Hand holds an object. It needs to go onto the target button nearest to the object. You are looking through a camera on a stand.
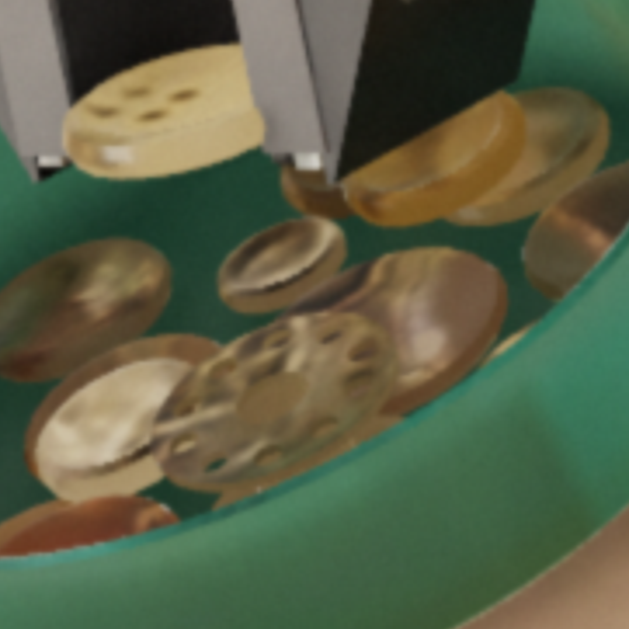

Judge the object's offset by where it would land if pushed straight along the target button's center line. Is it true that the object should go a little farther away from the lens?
Yes

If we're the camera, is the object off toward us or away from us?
toward us

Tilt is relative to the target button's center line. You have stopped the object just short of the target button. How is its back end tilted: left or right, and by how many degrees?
Right, 9°

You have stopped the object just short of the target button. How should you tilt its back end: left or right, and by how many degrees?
Left, 9°

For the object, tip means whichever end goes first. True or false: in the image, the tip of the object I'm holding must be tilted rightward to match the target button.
True

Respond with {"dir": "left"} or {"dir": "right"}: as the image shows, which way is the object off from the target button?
{"dir": "left"}

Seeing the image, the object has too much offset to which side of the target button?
The left

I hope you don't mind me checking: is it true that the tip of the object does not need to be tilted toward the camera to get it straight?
Yes
